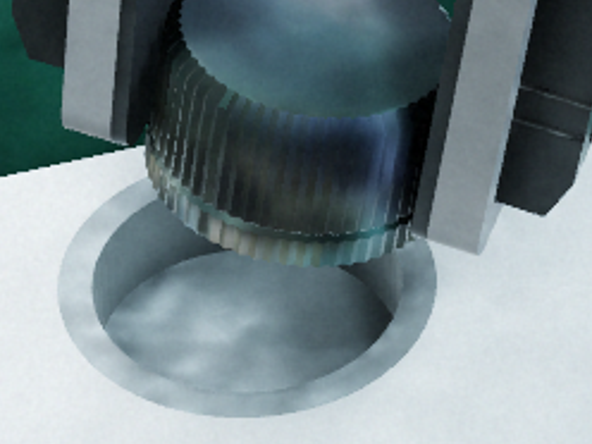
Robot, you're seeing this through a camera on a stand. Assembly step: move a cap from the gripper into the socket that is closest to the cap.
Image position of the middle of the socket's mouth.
(246, 281)
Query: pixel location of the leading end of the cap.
(295, 166)
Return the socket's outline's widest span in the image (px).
310 px
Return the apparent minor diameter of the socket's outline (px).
215 px
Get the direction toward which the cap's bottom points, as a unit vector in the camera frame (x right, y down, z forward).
[-0.10, 0.74, 0.67]
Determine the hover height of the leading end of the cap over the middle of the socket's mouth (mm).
10 mm
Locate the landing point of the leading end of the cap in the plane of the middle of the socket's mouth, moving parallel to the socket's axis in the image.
(297, 239)
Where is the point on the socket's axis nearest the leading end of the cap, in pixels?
(243, 208)
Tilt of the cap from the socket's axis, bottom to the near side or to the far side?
Near side
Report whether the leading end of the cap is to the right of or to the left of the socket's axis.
Right
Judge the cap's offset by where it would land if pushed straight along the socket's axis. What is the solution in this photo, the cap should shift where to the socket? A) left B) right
A
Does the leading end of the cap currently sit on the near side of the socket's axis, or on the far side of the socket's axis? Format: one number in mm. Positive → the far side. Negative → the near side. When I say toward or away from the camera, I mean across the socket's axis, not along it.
6
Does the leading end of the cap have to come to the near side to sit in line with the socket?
Yes
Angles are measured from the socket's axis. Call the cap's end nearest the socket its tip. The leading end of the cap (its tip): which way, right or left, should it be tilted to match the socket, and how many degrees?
Right, 8°
